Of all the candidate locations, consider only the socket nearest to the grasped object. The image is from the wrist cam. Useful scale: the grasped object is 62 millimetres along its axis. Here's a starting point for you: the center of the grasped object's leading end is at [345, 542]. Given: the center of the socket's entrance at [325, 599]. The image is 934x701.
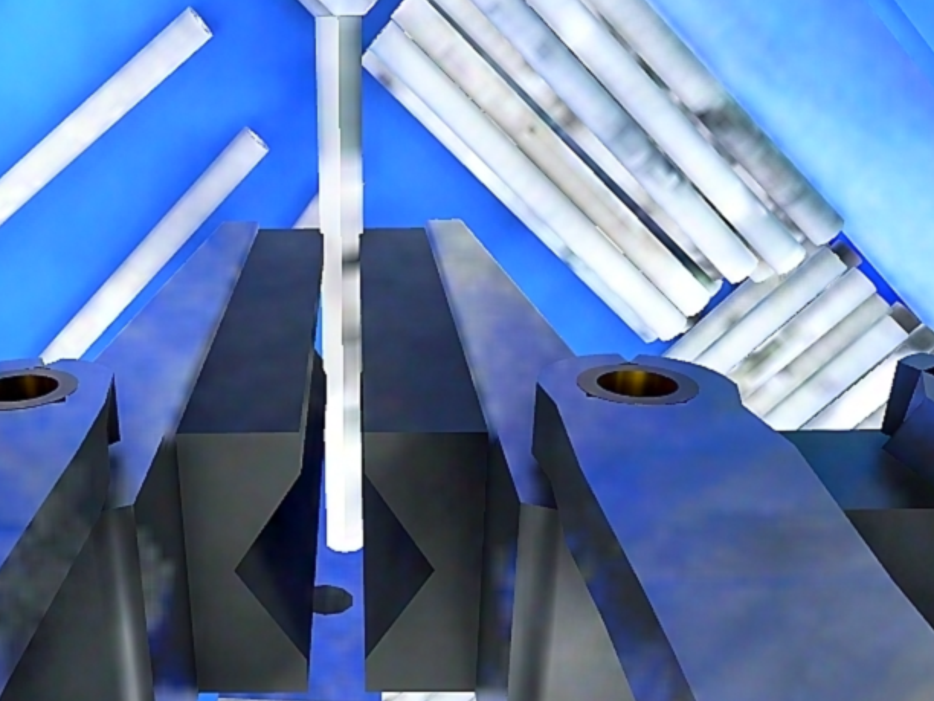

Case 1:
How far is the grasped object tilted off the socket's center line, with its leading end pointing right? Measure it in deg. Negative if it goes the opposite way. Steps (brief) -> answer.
Leading end at [345, 542]
50 mm back along its center line: [338, 137]
If it were straight, that would be at [366, 138]
The difference has a component of 28.2 px left
At about 9.26 px/mm, that's 28.2 / 9.26 = 3.0 mm
Its rear end leans asin(3.0 / 50) = 3° that way, so its leading end points right
Final answer: 3
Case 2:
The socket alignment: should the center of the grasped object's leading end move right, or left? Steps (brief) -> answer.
Leading end at [345, 542], socket at [325, 599]
Gap along the axis ≈ 7.3 mm
Pushed straight in, it lands at [343, 590]
Its miss has a component of 17.2 px right
Scale that way ≈ 7.63 px/mm
Offset = 17.2 / 7.63 = 2.3 mm
Final answer: Left
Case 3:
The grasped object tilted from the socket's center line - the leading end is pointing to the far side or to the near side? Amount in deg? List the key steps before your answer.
If it were straight, the grasped object would be seen about 60° from end-on
It's seen about 61° from end-on
Its rear end leans 61 - 60 = 1° to the far side, so its leading end points to the near side
Final answer: Near side, 1°
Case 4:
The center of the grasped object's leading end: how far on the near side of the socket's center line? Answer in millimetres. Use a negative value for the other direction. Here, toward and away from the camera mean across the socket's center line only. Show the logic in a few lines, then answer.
Leading end at [345, 542], socket at [325, 599]
Gap along the axis ≈ 7.3 mm
Pushed straight in, it lands at [343, 590]
Its miss has a component of 10.1 px to the far side
Scale that way ≈ 4.14 px/mm
Offset = 10.1 / 4.14 = 2.4 mm
Final answer: -2.4
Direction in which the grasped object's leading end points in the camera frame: [0.02, 0.90, 0.43]
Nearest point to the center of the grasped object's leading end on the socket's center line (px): [327, 551]
